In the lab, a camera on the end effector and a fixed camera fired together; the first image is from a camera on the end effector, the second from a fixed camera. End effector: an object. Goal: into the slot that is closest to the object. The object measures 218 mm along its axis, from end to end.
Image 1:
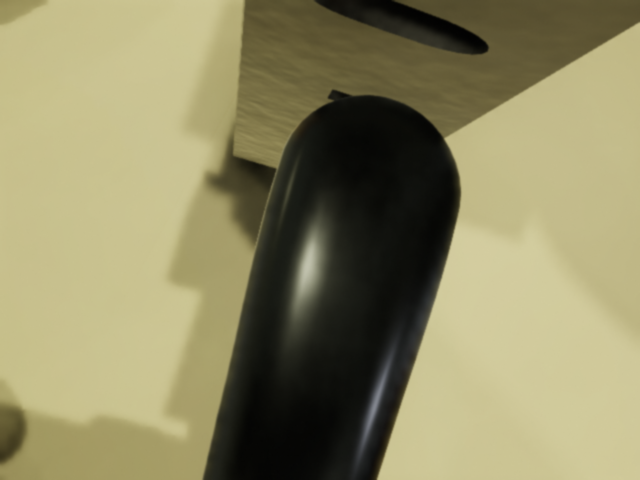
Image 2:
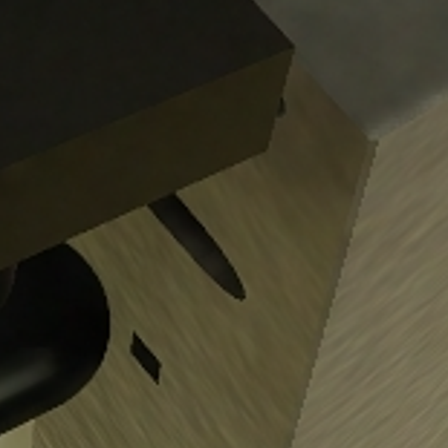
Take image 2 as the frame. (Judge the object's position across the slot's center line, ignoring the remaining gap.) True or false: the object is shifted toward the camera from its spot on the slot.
True
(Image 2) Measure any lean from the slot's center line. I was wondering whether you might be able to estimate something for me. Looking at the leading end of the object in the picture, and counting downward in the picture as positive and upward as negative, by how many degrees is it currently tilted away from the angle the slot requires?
+3°
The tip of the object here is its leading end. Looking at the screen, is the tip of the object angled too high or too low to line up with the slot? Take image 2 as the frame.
Too low
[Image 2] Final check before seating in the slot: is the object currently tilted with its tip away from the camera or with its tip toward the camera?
It is tilted with its tip 4° away from the camera.
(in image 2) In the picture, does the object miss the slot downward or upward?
It misses downward in the picture.
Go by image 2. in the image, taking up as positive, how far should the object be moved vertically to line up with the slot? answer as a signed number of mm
+1.2 mm
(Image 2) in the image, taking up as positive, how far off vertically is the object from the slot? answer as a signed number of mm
-1.2 mm
